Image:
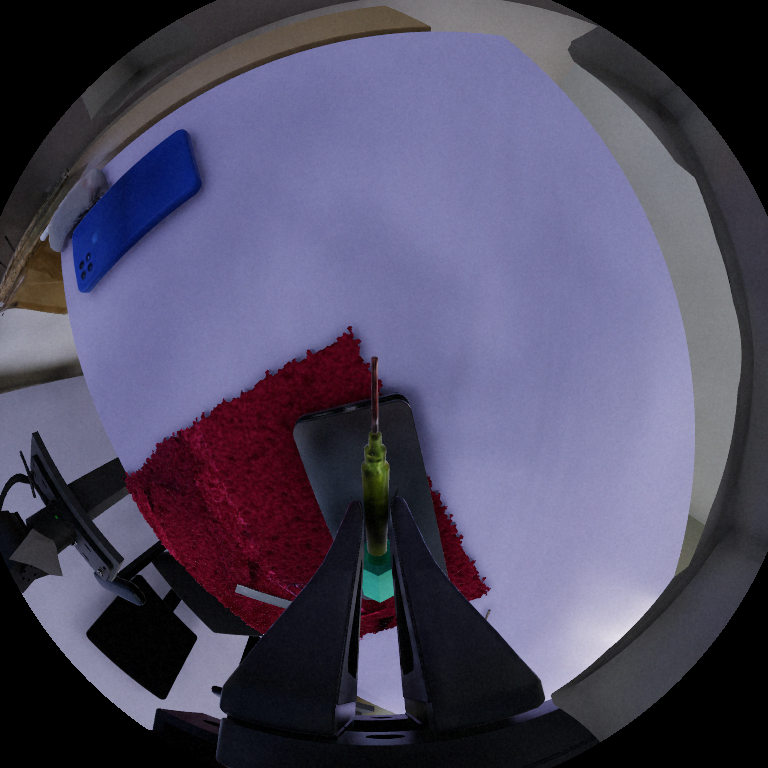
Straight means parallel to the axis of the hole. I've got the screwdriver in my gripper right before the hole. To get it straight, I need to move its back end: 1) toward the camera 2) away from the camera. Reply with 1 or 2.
1

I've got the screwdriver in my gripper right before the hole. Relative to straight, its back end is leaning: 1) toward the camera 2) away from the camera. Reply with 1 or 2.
2

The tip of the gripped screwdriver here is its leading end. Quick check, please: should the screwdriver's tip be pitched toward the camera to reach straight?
No

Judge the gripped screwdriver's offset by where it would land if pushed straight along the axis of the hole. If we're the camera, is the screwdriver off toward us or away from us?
toward us

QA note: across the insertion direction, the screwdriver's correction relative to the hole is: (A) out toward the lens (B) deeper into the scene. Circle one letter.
B

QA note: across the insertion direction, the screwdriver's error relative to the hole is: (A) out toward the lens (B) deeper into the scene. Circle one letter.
A
